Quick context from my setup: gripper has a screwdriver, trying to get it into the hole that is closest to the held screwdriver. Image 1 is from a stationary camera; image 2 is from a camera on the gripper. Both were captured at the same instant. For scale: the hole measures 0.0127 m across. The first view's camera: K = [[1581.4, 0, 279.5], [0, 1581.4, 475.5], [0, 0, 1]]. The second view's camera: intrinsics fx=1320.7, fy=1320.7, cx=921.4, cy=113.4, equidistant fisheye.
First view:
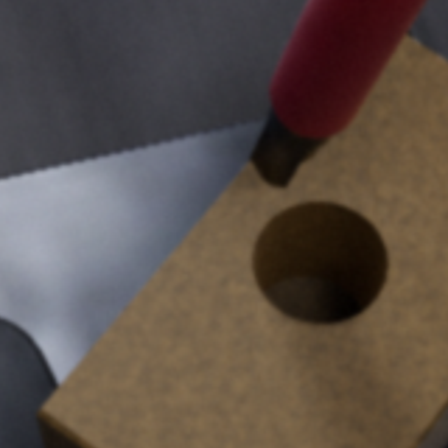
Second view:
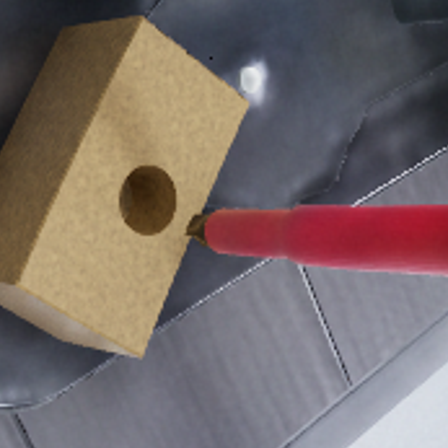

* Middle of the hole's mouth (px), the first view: (320, 262)
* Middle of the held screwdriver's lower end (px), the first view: (269, 179)
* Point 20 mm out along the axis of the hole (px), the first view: (341, 155)
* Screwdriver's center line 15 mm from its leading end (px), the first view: (313, 100)
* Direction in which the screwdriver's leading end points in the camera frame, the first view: [-0.24, 0.26, 0.94]
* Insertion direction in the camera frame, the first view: [-0.06, 0.30, 0.95]
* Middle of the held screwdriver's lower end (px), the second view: (188, 229)
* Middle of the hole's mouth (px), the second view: (148, 200)
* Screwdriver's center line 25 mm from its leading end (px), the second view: (245, 233)
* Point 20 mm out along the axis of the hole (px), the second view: (208, 203)
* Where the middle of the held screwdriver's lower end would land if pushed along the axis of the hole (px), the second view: (174, 228)
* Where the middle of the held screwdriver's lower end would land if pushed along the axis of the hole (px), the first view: (267, 204)
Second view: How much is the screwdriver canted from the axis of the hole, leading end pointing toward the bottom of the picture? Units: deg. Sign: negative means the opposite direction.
0
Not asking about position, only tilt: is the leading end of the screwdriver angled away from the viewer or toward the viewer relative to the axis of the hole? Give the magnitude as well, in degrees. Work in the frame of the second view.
11° away
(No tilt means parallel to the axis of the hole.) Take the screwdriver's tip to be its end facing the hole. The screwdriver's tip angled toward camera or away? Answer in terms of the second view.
away
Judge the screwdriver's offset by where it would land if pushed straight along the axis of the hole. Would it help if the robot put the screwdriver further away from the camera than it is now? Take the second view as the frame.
No
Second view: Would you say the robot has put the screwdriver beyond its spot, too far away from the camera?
Yes
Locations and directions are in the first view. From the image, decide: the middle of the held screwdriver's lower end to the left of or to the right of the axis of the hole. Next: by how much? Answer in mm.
6 mm left
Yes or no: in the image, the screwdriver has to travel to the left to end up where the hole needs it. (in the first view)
No
